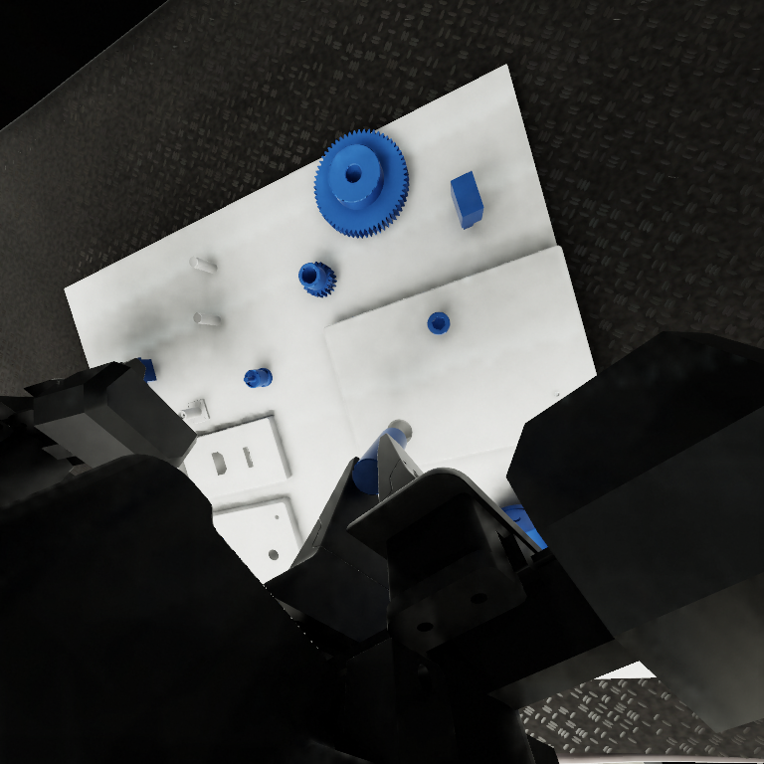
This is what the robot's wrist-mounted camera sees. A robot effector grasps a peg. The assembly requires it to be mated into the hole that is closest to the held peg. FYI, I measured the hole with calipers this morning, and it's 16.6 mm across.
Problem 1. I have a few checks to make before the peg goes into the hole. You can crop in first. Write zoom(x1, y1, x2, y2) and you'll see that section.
zoom(330, 390, 440, 500)
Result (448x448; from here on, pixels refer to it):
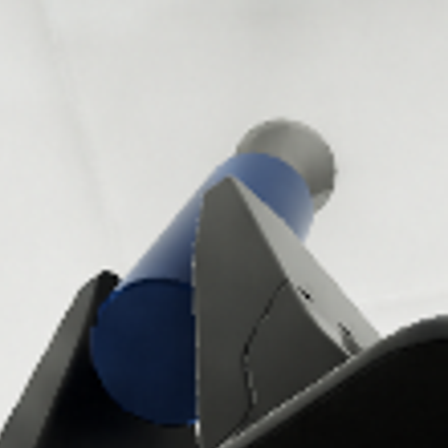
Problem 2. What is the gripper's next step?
Move the peg 1.2 mm to the left and 1.9 mm toward the bottom of the picture. Then slide it straight in.
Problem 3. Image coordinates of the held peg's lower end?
(257, 207)
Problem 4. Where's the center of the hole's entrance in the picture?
(284, 170)
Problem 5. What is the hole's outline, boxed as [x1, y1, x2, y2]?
[233, 119, 335, 220]
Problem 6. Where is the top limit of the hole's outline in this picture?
(284, 118)
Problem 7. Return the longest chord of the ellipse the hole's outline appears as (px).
106 px
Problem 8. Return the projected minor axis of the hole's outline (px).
99 px
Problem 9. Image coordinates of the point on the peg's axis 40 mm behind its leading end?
(185, 319)
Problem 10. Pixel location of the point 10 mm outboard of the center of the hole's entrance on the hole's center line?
(272, 186)
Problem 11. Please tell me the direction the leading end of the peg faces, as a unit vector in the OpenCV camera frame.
[0.23, -0.12, 0.97]
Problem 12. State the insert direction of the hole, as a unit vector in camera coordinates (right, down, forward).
[0.23, -0.10, 0.97]
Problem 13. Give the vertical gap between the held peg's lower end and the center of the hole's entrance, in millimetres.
27.7 mm
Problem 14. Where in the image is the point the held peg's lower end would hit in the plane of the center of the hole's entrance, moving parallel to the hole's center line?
(291, 159)
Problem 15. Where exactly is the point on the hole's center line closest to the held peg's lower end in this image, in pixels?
(248, 219)
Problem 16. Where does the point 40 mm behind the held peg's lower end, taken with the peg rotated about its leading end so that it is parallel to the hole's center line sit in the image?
(183, 309)
